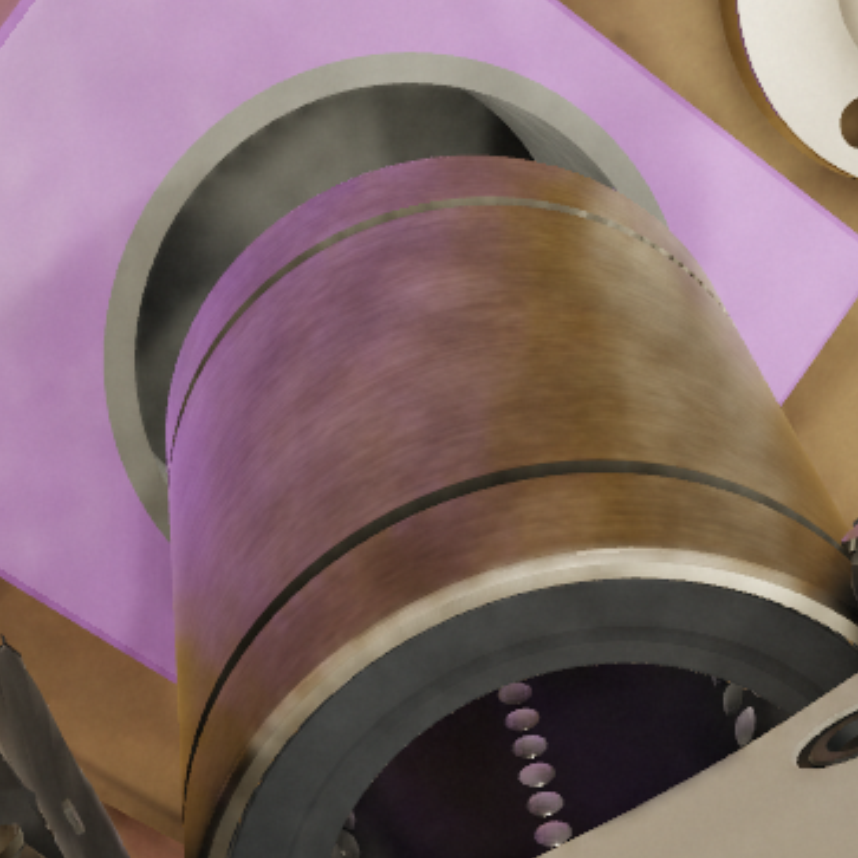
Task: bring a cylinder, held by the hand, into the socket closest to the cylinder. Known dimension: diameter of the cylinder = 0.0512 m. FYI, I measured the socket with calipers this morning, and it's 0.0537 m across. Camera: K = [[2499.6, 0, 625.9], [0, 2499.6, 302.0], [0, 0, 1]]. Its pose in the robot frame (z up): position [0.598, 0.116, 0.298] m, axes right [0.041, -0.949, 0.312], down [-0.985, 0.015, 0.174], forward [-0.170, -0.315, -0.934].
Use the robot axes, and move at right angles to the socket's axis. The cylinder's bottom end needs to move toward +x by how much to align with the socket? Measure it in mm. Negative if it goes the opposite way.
0.7

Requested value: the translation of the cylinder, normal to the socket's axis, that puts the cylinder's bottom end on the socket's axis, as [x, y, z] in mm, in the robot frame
[0.7, -2.2, 0.0]

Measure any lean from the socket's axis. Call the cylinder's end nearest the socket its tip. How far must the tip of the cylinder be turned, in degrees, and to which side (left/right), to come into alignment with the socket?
7 degrees, left

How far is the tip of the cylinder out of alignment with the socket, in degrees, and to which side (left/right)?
7 degrees, right

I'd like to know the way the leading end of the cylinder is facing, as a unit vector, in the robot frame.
[0.23, -0.11, -0.97]

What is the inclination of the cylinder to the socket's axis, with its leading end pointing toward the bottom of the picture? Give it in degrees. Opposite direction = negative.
-13

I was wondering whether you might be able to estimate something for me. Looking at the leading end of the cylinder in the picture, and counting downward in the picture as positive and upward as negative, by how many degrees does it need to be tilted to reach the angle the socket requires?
+13°

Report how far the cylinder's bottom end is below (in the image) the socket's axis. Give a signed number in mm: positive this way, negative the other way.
0.6

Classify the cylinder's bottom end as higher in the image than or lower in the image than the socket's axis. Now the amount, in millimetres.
lower, 0.6 mm

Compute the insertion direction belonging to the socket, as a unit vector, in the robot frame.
[0.00, 0.00, -1.00]

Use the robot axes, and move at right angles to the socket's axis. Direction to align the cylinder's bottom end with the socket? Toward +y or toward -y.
-y
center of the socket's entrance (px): (406, 351)
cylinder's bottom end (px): (459, 424)
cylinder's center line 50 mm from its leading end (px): (548, 734)
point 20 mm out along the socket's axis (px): (456, 393)
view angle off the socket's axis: 17°
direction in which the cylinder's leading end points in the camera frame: [-0.19, -0.40, 0.90]
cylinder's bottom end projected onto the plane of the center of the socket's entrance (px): (385, 358)
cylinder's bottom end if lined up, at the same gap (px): (483, 415)
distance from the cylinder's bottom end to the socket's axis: 2.3 mm
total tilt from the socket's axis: 15°
